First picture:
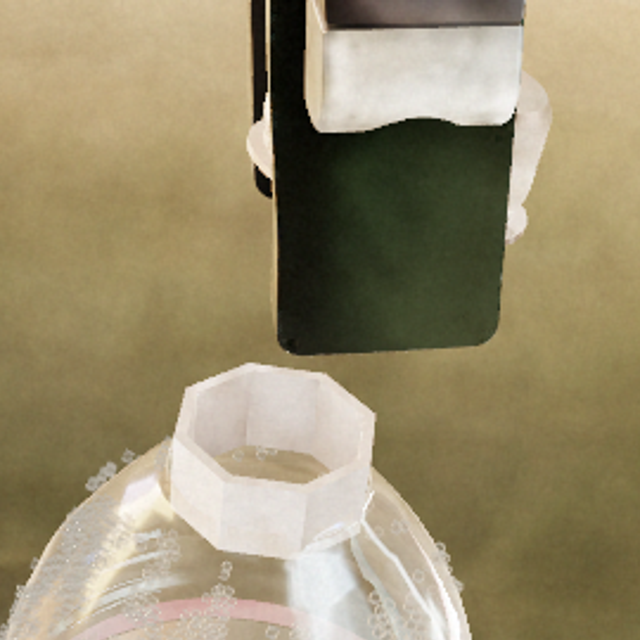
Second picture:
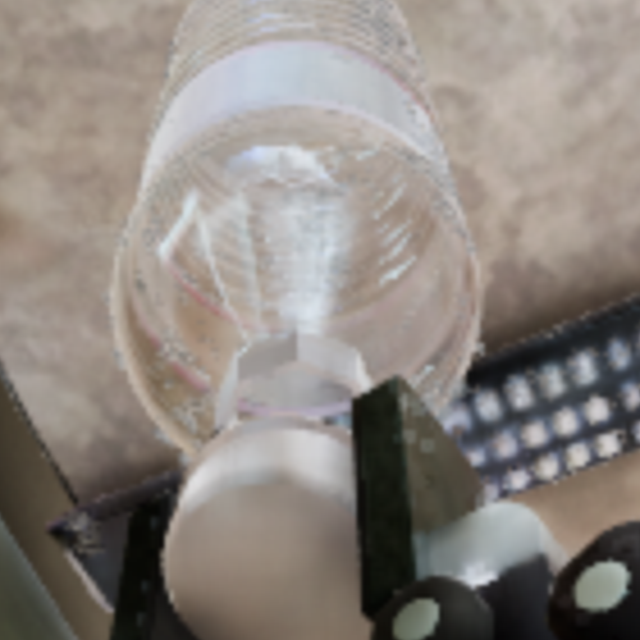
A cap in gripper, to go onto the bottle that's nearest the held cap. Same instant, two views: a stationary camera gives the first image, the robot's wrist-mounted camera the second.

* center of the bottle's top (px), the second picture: (298, 433)
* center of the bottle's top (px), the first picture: (277, 425)
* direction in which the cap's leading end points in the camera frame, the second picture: [0.19, -0.43, 0.88]
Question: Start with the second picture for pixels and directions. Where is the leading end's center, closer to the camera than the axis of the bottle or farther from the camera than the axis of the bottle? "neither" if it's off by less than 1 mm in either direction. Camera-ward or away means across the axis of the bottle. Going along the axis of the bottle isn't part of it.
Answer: closer
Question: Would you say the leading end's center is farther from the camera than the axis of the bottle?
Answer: no
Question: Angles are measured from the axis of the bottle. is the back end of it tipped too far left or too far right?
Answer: left
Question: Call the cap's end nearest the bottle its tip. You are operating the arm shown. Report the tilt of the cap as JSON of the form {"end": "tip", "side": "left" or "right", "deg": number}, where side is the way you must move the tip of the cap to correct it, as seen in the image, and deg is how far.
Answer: {"end": "tip", "side": "left", "deg": 12.6}
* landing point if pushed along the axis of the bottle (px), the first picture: (347, 449)
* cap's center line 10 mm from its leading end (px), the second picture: (279, 565)
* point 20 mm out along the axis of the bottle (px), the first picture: (292, 286)
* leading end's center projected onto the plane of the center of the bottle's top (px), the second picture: (292, 380)
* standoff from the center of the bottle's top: 36.0 mm
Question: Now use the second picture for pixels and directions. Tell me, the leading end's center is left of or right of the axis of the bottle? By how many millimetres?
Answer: left, 0.6 mm
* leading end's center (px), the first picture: (386, 185)
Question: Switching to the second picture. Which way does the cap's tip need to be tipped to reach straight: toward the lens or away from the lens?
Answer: Toward the lens, by 4.5°.
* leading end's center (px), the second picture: (296, 522)
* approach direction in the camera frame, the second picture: [-0.03, -0.50, 0.86]
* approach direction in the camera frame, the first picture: [-0.16, 0.76, 0.63]
